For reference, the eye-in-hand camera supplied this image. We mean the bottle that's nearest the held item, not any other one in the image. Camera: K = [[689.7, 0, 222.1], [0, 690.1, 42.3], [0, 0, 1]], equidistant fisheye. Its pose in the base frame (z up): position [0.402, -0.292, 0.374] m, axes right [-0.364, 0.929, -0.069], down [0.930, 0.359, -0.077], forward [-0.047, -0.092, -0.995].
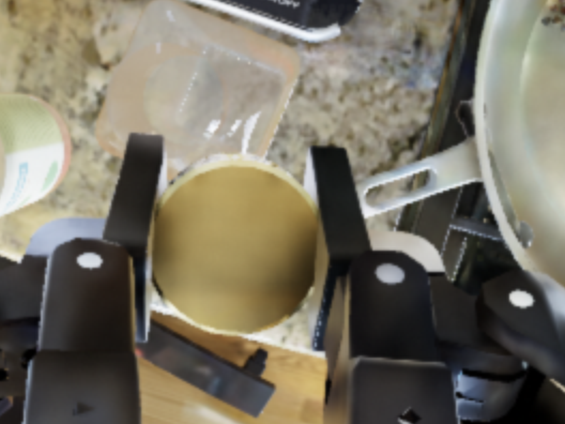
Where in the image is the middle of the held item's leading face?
(233, 232)

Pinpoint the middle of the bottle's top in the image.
(163, 100)

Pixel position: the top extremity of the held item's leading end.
(233, 152)

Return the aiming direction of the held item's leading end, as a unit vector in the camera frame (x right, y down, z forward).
[-0.01, 0.08, 1.00]

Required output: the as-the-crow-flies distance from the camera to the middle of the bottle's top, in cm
14.6 cm

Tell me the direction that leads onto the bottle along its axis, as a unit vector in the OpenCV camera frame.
[0.07, 0.08, 0.99]

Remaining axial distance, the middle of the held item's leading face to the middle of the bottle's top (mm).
Unclear from nearly end-on: about 6 to 22 mm. A look from the side would help.

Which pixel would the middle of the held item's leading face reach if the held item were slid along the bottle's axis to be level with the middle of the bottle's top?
(237, 220)

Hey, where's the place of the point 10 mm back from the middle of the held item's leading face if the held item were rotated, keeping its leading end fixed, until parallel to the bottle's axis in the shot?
(230, 243)

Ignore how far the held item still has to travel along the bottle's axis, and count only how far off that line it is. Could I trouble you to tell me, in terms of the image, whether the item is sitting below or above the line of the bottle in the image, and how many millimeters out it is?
Below, 25.1 mm

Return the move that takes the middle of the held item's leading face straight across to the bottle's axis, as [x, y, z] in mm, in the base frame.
[-17.7, -23.7, 0.0]

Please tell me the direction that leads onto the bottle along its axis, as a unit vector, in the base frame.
[0.00, 0.00, -1.00]

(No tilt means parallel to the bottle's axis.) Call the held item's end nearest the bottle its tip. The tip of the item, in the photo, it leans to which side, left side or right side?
left

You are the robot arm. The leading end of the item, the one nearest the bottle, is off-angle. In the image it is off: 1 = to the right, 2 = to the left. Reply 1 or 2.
2

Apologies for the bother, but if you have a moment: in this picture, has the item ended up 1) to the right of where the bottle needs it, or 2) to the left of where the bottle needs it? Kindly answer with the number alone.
1

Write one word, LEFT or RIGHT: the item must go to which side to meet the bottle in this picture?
LEFT

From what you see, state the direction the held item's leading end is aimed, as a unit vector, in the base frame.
[0.04, -0.07, -1.00]

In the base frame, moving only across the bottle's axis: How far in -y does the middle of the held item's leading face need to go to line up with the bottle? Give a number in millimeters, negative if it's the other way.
23.7
